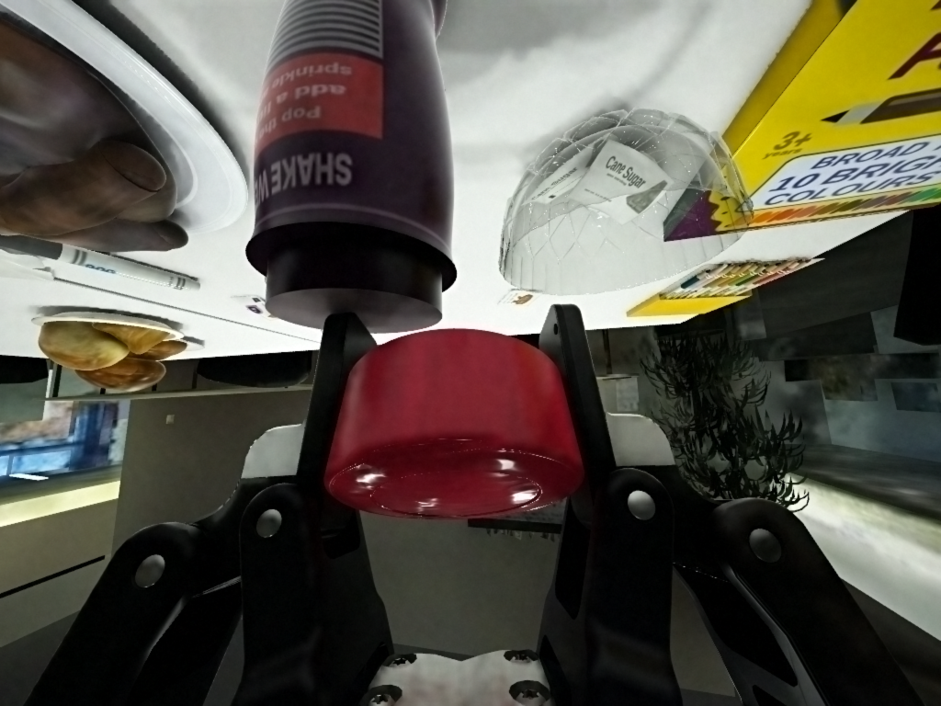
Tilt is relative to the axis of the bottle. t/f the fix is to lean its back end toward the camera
false
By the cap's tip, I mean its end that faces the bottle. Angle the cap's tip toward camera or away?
toward
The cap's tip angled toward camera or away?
away
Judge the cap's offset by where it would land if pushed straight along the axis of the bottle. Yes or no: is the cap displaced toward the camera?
Yes
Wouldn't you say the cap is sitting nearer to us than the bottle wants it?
Yes
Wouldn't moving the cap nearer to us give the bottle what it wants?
No
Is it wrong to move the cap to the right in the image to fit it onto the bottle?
Yes
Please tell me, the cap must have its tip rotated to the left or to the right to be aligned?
To the left.
